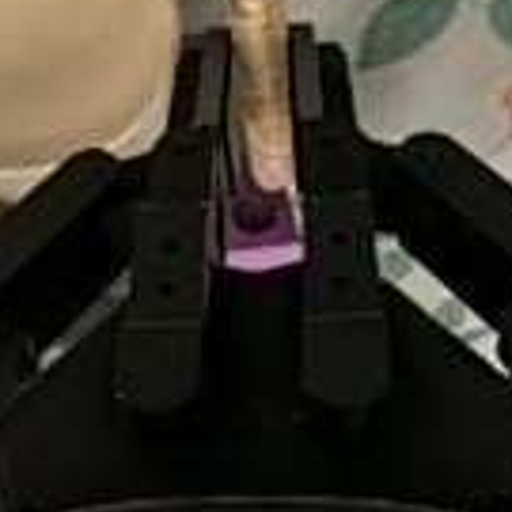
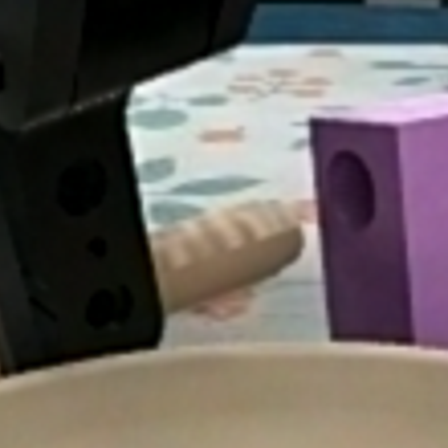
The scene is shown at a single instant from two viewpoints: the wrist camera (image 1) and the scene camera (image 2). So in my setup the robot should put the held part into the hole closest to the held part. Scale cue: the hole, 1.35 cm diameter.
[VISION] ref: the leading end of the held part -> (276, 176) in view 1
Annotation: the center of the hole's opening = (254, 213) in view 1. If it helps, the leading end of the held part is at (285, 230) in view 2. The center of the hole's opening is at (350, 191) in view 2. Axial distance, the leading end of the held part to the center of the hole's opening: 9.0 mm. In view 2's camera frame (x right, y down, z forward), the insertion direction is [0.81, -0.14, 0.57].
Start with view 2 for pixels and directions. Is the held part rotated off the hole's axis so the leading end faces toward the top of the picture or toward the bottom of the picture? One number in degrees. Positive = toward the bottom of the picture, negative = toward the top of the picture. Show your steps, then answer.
Leading end at (285, 230)
20 mm back along its center line: (184, 265)
If it were straight, that would be at (173, 256)
The difference has a component of 10.6 px toward the bottom of the picture
At about 6.67 px/mm, that's 10.6 / 6.67 = 1.6 mm
Its rear end leans asin(1.6 / 20) = 5° that way, so its leading end points toward the top of the picture
So: -5

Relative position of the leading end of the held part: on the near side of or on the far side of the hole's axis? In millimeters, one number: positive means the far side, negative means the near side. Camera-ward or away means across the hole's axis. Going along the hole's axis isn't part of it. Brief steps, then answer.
View 2: leading end at (285, 230), hole at (350, 191)
View 1: leading end at (276, 176), hole at (254, 213)
Let g be the gap along the axis, d the offset away from view 2's camera, and s the offset downward in view 2
s ≈ 3.9 mm
In view 2 it looks 11.6 mm out along the axis: 0.84 g + 0.55 d - 0.01 s = 11.6
In view 1 it looks 4.3 mm across the axis (right is positive): 0.84 d - 0.54 s = 4.3
Solving: g = 8.9 mm, d = 7.6 mm
So: 7.6

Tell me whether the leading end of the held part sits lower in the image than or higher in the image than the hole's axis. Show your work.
Leading end at (285, 230), hole at (350, 191)
Gap along the axis ≈ 9.0 mm
Pushed straight in, it lands at (331, 219)
Its miss has a component of 23.8 px toward the bottom of the picture
Scale that way ≈ 6.14 px/mm
Offset = 23.8 / 6.14 = 3.9 mm
So: lower

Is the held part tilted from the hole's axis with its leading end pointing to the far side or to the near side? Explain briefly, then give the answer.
If it were straight, the held part would be seen about 61° from end-on
It's seen about 53° from end-on
Its rear end leans 61 - 53 = 8° to the near side, so its leading end points to the far side
So: far side
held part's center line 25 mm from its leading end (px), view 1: (269, 118)
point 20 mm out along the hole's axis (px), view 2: (240, 215)
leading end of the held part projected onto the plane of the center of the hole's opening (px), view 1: (272, 194)

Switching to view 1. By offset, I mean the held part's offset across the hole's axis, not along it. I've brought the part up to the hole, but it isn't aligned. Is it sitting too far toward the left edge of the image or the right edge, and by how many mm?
The right edge, 4.2 mm

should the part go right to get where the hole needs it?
no
